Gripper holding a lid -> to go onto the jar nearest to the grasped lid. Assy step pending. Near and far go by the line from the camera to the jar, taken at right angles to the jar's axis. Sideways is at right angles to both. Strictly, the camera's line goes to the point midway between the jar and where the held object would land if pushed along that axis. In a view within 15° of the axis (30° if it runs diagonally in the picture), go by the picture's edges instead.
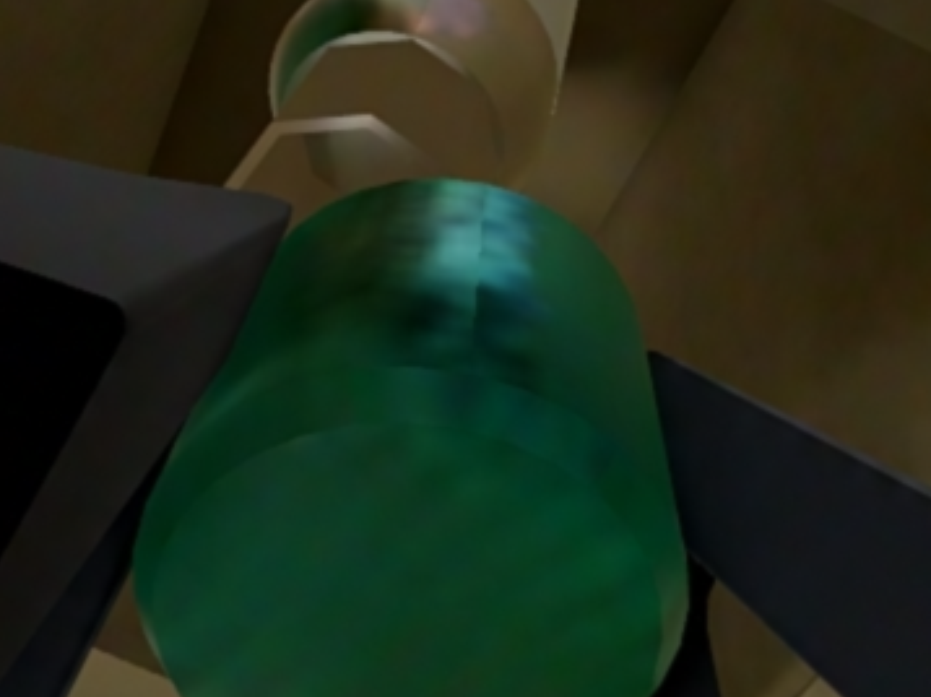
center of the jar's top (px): (345, 225)
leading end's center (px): (443, 359)
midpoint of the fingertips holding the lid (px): (437, 352)
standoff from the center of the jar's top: 22 mm
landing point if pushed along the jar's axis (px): (484, 203)
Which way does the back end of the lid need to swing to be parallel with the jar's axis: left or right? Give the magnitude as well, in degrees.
left, 5°
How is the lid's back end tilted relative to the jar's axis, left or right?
right
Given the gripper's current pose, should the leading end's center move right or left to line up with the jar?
left
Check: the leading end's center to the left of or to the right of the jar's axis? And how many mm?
right, 12 mm
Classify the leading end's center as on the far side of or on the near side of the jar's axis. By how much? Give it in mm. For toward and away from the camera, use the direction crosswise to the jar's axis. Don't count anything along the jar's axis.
near side, 8 mm
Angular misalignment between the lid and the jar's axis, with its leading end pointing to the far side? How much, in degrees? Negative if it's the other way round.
6
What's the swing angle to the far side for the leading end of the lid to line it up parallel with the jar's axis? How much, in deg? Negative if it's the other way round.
-6
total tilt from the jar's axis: 8°
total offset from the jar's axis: 15 mm
